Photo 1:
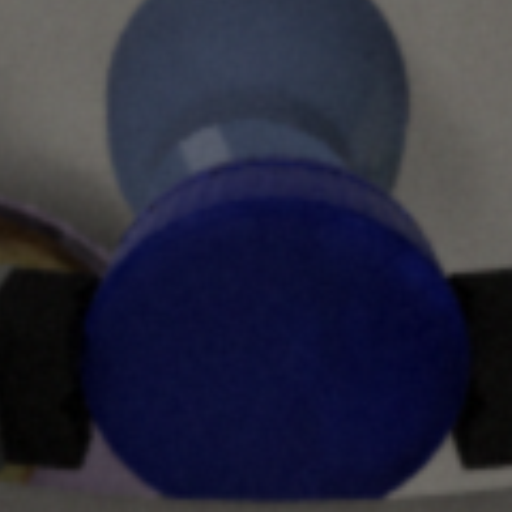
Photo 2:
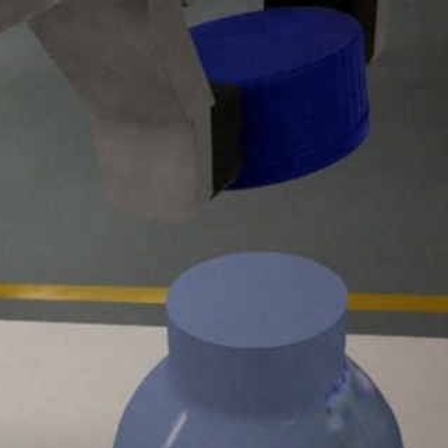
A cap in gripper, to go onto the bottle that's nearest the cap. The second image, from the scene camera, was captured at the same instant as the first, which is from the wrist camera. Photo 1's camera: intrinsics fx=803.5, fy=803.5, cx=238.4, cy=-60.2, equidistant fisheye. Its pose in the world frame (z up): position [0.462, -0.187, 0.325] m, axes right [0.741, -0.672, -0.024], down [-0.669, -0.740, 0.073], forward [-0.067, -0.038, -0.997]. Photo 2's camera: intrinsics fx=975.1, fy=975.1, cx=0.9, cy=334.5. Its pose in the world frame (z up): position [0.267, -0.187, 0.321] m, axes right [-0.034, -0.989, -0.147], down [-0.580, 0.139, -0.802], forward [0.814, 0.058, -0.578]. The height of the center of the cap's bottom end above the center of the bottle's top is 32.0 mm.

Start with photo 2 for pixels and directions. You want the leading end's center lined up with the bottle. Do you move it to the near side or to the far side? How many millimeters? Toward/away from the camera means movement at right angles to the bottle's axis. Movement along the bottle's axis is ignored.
2.9 mm to the near side
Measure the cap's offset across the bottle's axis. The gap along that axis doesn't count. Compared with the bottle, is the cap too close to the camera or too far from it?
Too far
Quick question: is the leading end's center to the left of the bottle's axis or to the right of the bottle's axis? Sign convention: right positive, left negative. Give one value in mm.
-0.6
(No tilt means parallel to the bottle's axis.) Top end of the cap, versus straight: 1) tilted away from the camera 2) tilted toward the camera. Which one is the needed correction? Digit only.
2
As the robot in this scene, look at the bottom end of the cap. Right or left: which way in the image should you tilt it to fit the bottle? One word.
left
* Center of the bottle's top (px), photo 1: (255, 221)
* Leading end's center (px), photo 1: (273, 314)
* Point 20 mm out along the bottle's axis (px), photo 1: (254, 281)
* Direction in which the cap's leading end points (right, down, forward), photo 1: [0.04, 0.06, 1.00]
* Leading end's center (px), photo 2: (251, 141)
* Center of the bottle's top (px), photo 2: (254, 295)
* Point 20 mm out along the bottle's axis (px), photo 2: (255, 207)
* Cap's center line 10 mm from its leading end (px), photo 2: (244, 88)
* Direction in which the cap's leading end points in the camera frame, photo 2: [0.25, 0.82, 0.51]
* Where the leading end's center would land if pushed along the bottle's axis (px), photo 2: (251, 287)
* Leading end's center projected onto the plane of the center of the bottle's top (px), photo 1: (270, 211)
